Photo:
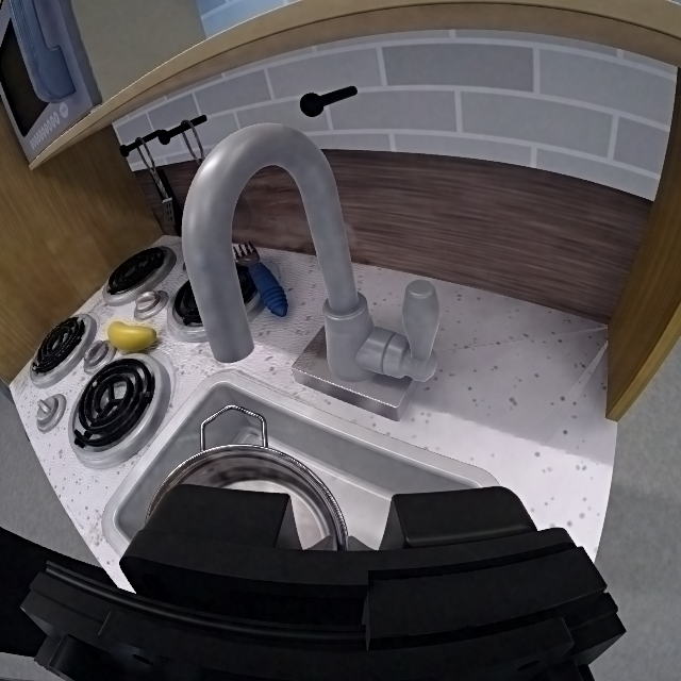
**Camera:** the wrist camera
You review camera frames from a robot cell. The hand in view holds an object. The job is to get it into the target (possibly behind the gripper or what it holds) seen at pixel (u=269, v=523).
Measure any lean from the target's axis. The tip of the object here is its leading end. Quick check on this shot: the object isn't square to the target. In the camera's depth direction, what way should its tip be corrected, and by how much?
Toward the camera, 13°
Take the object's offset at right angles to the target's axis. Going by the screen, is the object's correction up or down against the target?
The correction is up on the screen.
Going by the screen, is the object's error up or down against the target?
The error is down on the screen.
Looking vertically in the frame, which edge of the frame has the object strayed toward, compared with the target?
The bottom edge
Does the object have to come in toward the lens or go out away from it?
out
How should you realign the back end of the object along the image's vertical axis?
Tilt it up
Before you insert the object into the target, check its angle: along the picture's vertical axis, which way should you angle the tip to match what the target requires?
Down
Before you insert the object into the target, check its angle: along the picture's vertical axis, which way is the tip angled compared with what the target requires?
Up
